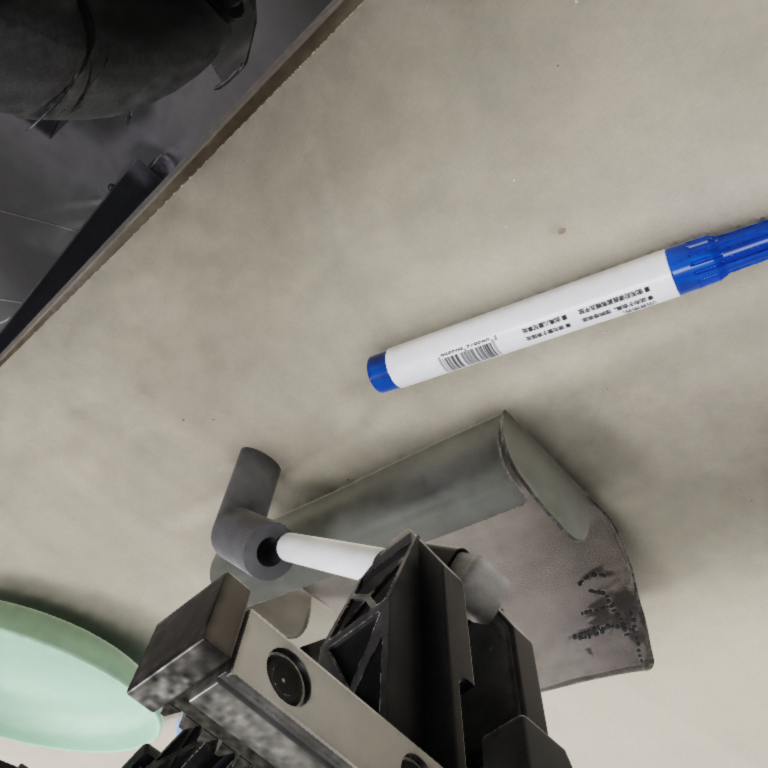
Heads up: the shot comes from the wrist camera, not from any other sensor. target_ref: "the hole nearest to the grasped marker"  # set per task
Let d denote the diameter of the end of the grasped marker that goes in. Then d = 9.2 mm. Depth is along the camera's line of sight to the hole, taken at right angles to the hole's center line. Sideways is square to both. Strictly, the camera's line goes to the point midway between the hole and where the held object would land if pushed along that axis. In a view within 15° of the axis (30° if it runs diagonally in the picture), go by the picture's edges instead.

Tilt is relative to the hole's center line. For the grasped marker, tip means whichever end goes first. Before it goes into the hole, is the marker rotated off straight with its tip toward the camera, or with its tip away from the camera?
It's rotated with its tip away from the camera.

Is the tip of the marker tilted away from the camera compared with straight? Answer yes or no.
yes

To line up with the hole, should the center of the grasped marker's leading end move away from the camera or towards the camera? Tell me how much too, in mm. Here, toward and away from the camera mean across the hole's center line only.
towards, 1.9 mm

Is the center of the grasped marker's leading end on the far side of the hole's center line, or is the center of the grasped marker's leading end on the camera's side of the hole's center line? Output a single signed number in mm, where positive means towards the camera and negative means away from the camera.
-1.9

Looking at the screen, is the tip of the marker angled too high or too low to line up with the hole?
Too low

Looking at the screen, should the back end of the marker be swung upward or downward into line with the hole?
downward

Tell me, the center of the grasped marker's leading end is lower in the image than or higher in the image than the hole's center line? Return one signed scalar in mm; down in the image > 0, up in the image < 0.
-3.6

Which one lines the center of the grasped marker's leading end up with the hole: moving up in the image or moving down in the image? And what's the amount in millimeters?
down, 3.6 mm
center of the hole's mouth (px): [270, 551]
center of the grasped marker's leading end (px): [283, 545]
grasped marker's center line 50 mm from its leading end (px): [350, 560]
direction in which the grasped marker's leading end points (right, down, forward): [-0.48, 0.12, 0.87]
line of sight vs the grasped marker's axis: 21°
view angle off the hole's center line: 26°
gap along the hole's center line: 2.7 mm
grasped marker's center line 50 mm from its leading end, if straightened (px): [358, 582]
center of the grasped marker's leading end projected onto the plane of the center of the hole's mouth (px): [280, 544]
